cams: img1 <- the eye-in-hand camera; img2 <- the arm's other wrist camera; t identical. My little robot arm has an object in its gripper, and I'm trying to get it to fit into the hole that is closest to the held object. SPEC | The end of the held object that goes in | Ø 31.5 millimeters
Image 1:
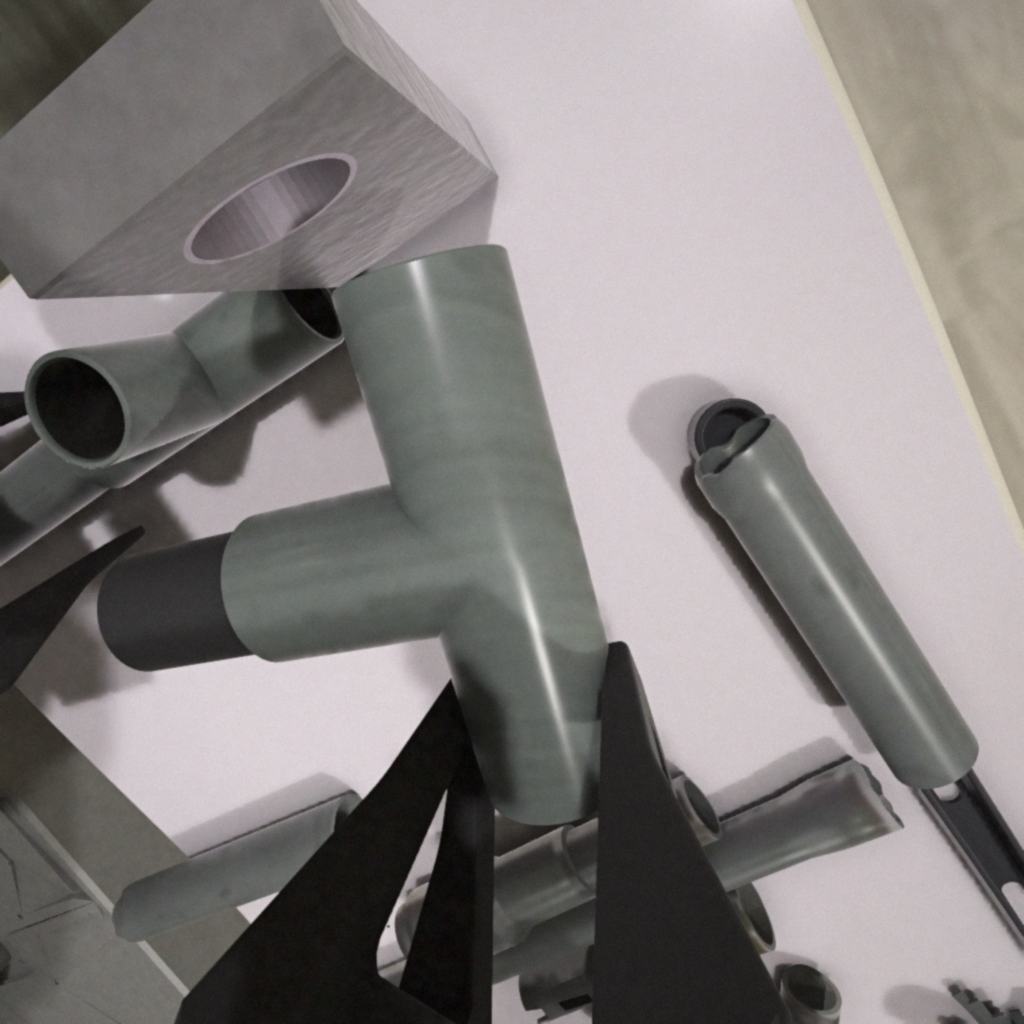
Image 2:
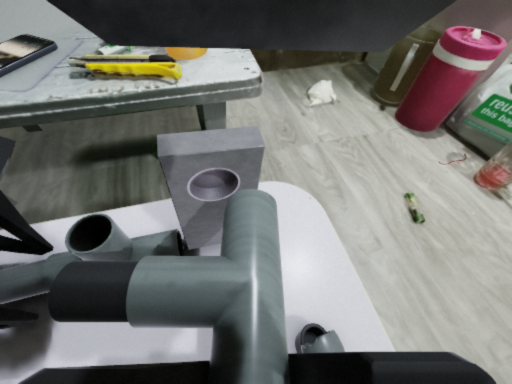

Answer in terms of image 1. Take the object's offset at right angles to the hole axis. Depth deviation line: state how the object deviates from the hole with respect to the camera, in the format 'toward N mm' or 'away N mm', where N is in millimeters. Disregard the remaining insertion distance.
toward 10.7 mm
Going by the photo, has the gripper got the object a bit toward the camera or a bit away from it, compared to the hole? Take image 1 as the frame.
A bit toward the camera, 10.7 mm.
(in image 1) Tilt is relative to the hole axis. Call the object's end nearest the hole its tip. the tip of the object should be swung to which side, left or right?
left
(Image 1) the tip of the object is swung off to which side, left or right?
right
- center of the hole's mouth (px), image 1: (273, 211)
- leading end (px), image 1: (419, 271)
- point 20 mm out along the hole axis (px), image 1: (334, 310)
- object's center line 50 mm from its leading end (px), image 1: (495, 538)
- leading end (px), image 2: (251, 205)
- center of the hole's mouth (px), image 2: (214, 185)
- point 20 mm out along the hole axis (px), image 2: (219, 210)
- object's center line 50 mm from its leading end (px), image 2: (250, 288)
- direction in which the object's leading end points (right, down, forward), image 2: [0.00, -0.76, 0.65]
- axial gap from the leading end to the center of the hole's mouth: 23.4 mm
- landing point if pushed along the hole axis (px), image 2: (242, 176)
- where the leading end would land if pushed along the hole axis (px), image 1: (345, 144)
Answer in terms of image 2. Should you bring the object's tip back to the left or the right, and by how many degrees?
The left, 14°
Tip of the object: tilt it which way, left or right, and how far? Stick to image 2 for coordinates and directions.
14° to the left
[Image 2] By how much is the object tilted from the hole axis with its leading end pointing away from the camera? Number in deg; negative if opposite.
6
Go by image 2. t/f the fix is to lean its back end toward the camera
false
